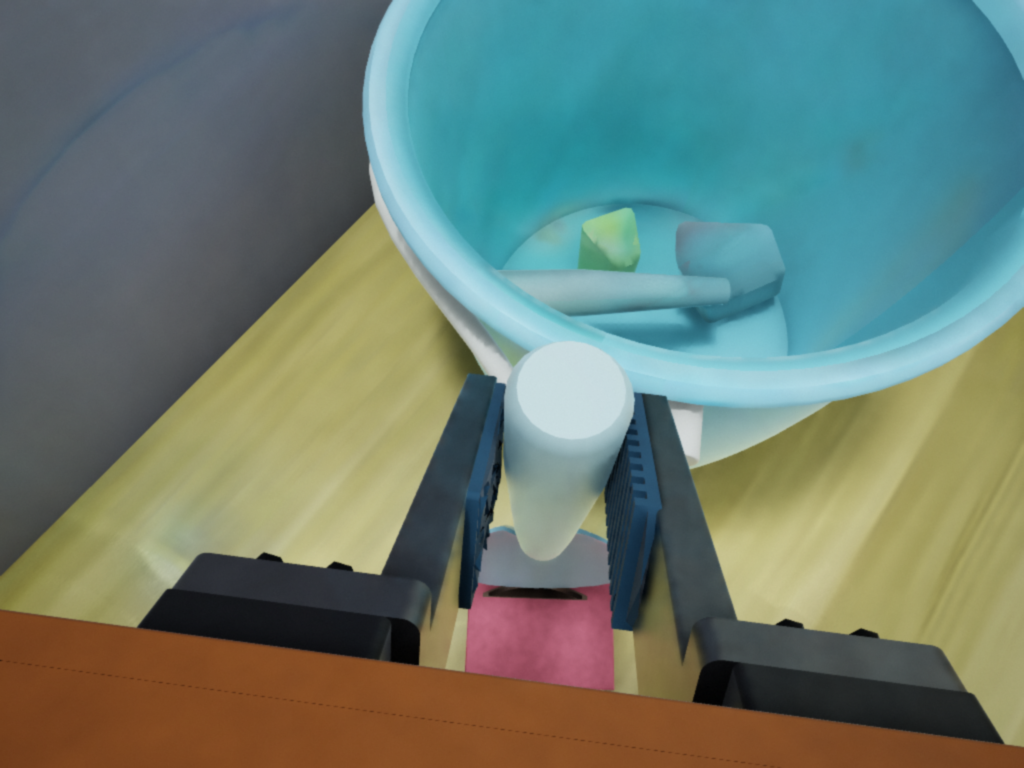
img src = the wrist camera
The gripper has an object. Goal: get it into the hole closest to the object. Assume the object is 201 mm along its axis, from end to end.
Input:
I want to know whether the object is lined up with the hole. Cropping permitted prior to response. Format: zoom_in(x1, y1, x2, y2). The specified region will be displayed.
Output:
zoom_in(430, 480, 620, 670)
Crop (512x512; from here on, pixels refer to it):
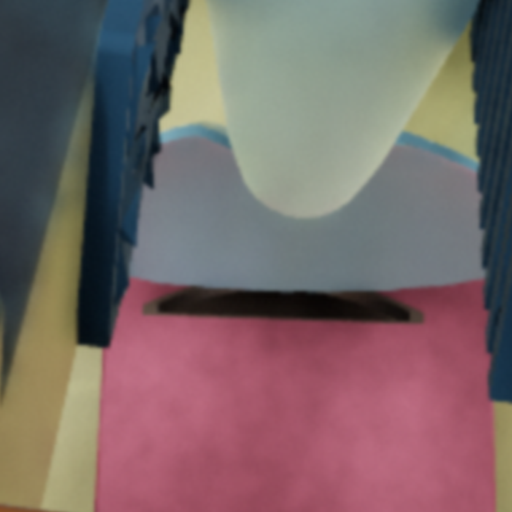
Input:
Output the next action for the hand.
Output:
Swing the object's back end 5° down in the image, pivoting on its bottom. Shift the object 2.2 mm right. Then guide it straight in.
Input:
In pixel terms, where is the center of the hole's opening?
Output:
(283, 296)
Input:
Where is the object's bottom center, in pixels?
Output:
(270, 286)
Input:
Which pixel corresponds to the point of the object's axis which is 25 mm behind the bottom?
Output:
(276, 252)
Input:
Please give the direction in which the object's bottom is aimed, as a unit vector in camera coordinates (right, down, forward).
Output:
[-0.01, 0.45, 0.90]
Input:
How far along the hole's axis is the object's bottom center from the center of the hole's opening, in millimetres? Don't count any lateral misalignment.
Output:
Unclear from nearly end-on: about 0 to 23 mm. A look from the side would help.
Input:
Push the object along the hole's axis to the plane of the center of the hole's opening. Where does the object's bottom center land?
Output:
(269, 293)
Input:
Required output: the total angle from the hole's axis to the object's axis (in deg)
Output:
5
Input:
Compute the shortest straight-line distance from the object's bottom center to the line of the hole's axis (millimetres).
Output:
2.2
